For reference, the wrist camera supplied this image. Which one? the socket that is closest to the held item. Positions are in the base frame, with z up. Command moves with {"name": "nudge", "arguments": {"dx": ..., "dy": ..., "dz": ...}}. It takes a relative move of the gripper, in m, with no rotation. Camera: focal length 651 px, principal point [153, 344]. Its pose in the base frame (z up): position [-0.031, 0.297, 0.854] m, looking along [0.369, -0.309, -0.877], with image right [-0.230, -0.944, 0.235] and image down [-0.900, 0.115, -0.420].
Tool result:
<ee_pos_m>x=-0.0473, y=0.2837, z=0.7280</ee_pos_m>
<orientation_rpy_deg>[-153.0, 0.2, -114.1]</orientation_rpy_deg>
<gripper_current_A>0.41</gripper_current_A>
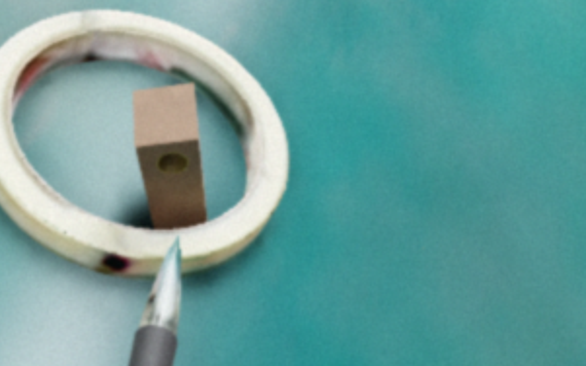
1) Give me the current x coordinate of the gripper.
-0.0473 m
